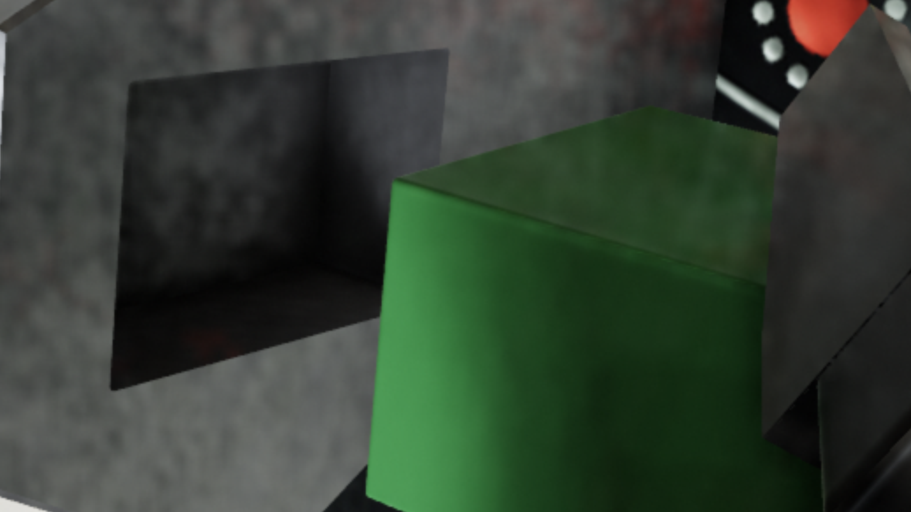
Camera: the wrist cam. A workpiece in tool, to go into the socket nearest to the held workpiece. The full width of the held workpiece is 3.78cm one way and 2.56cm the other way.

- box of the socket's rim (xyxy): [109, 47, 449, 392]
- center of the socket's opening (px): x=294, y=205
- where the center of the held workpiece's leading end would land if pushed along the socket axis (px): x=324, y=217
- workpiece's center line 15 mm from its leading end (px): x=672, y=331

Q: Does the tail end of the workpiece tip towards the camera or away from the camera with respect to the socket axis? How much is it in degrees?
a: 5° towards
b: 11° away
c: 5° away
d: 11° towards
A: c

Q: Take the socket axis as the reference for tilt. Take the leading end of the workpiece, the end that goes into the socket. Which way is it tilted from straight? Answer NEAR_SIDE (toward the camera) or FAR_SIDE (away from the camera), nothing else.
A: NEAR_SIDE
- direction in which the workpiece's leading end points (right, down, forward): [-0.85, -0.19, 0.49]

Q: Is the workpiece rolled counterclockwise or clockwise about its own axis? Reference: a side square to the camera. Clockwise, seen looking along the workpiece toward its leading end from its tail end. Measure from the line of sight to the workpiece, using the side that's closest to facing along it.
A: counterclockwise
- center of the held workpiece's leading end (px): x=519, y=282
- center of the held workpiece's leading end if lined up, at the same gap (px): x=491, y=270

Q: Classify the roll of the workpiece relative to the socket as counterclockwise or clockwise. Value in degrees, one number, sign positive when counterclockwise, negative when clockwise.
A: 2

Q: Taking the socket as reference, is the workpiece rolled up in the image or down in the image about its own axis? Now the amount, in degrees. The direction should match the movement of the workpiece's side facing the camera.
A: 2° down

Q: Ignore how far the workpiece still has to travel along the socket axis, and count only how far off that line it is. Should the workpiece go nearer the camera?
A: Yes

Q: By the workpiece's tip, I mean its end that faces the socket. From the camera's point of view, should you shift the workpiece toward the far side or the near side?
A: The near side
